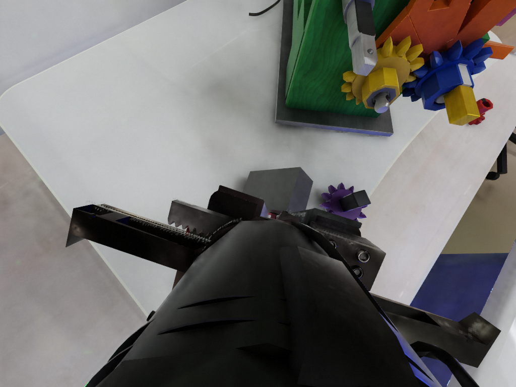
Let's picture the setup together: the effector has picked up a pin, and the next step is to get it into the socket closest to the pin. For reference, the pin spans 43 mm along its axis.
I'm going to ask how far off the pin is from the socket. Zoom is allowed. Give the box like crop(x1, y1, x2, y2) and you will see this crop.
crop(230, 170, 330, 270)
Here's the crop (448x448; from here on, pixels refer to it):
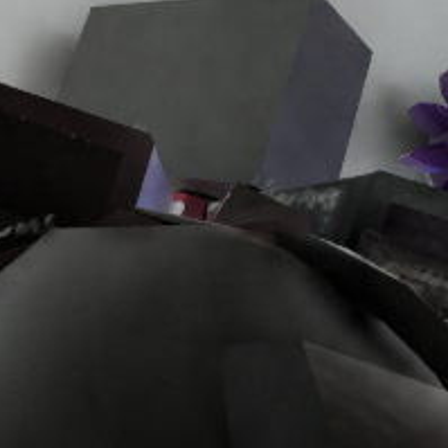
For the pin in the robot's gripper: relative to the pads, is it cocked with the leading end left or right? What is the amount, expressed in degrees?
Can't tell exactly from this view: probably between 3° left and 27° right. A closer look or another angle would help.
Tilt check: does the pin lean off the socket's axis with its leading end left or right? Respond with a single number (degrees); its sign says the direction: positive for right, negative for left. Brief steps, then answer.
Leading end at (193, 198)
10 mm back along its center line: (179, 245)
If it were straight, that would be at (178, 245)
The difference has a component of 0.9 px right
At about 5.0 px/mm, that's 0.9 / 5.0 = 0.2 mm
Its back end leans asin(0.2 / 10) = 1° that way, so its leading end points left
=> -1
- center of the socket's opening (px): (206, 200)
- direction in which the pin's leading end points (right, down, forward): [0.31, -0.92, 0.24]
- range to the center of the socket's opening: 16.7 cm
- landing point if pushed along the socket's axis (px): (196, 190)
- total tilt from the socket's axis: 3°
